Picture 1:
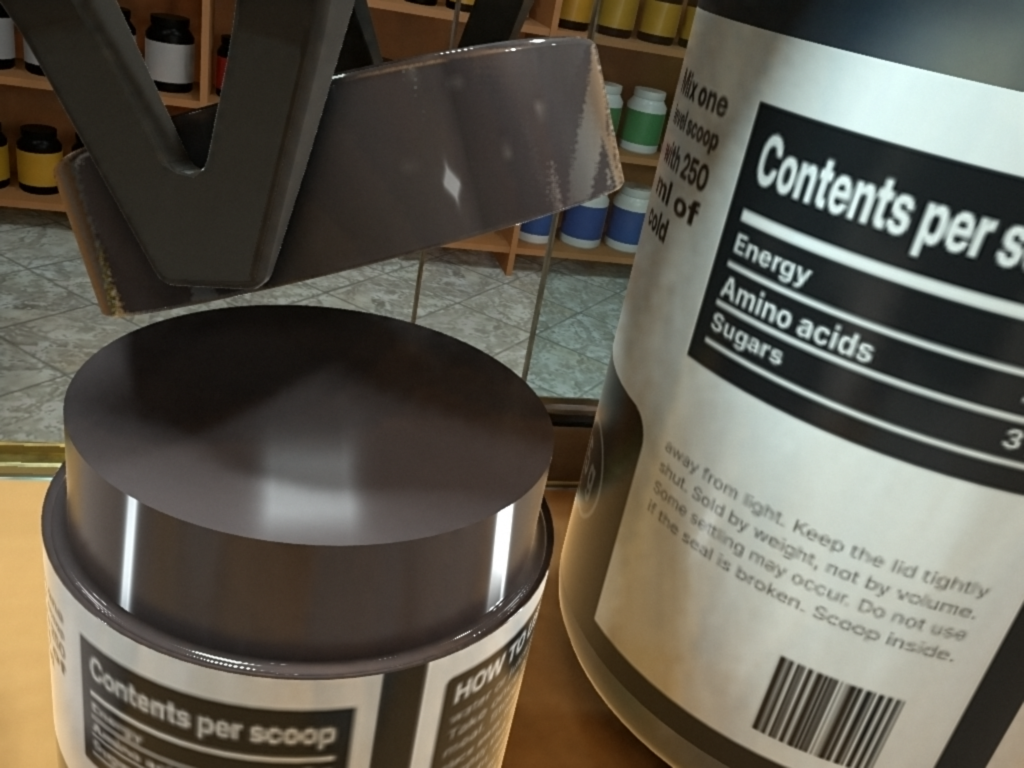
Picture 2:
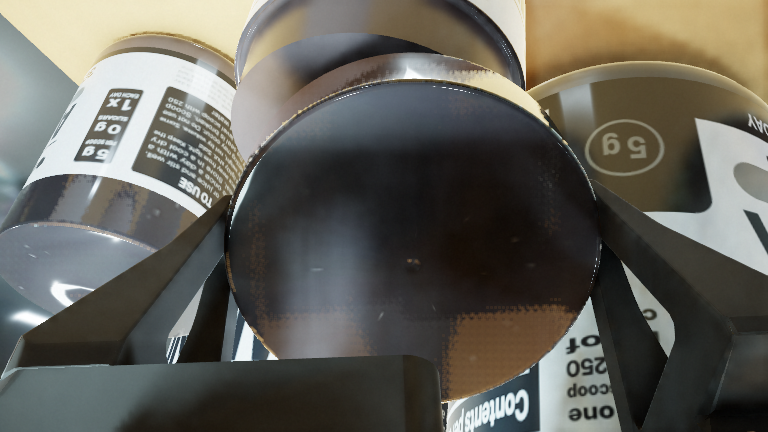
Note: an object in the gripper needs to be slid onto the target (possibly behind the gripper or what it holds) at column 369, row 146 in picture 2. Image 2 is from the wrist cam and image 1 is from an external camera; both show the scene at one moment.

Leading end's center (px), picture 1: x=371, y=244
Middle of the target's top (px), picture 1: x=323, y=399
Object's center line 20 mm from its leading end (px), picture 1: x=340, y=132
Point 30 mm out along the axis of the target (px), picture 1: x=339, y=239
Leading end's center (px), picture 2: x=409, y=218
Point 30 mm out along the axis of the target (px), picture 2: x=355, y=227
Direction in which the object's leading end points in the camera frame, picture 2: [0.00, -0.46, 0.89]
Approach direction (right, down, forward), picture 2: [0.12, -0.79, 0.60]
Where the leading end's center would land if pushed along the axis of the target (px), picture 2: x=417, y=151
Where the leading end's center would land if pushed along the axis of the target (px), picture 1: x=357, y=369
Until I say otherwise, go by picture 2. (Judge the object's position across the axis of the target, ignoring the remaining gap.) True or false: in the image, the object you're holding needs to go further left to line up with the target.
True
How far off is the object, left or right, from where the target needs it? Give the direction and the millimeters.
14.3 mm right
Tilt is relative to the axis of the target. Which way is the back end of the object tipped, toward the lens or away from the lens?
Toward the lens
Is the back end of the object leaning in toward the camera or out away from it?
toward
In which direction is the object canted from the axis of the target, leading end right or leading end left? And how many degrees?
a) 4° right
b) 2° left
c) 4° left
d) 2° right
c
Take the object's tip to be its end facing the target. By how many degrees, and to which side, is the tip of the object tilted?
4° to the left
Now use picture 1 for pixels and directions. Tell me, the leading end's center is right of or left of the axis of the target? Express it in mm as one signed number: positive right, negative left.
5.4
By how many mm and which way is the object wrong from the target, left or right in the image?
5.4 mm right
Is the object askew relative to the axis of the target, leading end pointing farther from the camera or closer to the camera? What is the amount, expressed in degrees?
Closer, 16°
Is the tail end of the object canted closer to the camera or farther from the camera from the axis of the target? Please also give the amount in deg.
Farther, 16°
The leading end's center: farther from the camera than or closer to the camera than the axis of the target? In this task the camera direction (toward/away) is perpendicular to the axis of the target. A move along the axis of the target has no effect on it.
Farther
